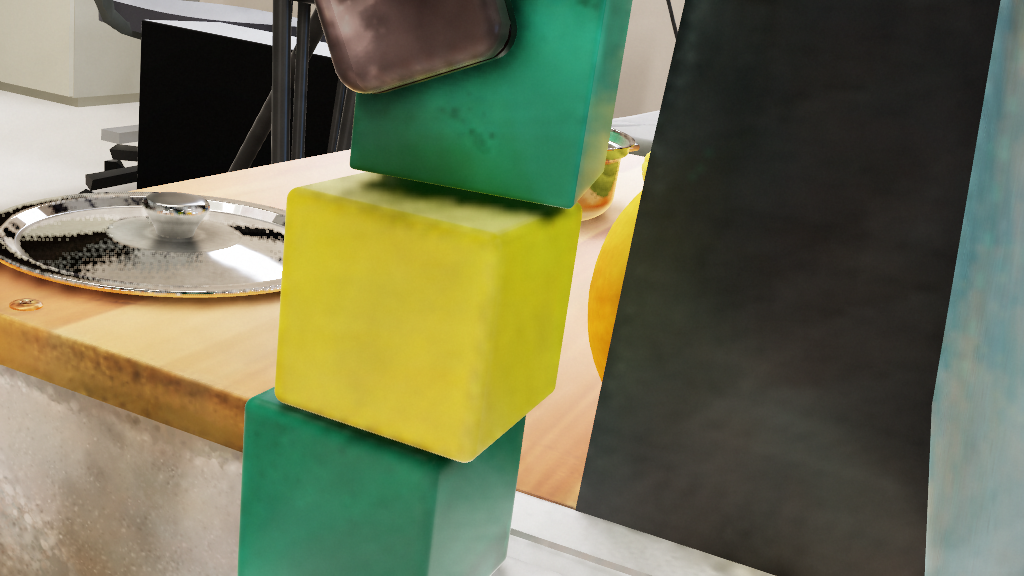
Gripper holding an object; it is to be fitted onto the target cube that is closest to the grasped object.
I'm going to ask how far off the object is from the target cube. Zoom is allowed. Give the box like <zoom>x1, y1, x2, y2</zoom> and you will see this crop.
<zoom>190, 0, 730, 540</zoom>
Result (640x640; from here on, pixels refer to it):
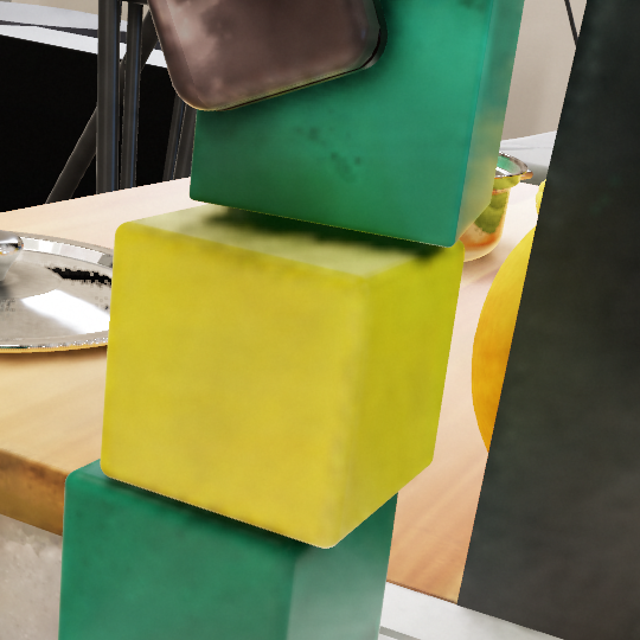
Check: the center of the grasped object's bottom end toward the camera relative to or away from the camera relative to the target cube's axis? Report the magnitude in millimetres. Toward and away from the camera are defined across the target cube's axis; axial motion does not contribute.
Away, 8.9 mm
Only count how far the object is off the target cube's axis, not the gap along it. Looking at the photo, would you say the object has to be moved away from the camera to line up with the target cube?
No
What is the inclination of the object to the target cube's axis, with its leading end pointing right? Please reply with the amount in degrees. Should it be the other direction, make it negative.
0
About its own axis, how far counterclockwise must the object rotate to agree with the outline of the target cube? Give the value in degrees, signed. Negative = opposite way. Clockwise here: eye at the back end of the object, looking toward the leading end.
-11
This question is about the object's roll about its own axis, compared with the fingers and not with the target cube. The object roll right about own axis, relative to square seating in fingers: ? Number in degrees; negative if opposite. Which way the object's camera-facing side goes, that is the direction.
7
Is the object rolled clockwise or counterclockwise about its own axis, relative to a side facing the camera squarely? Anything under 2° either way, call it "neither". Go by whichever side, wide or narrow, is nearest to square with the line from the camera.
Clockwise
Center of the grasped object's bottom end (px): (350,203)
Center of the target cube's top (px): (301,228)
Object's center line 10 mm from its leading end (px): (362,117)
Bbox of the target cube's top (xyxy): [111, 187, 471, 281]
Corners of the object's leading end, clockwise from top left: (186,200), (270,166), (490,206), (452,249)
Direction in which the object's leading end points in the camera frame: [-0.14, 0.95, 0.30]
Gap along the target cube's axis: 1.7 mm
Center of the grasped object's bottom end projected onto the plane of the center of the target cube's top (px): (348,218)
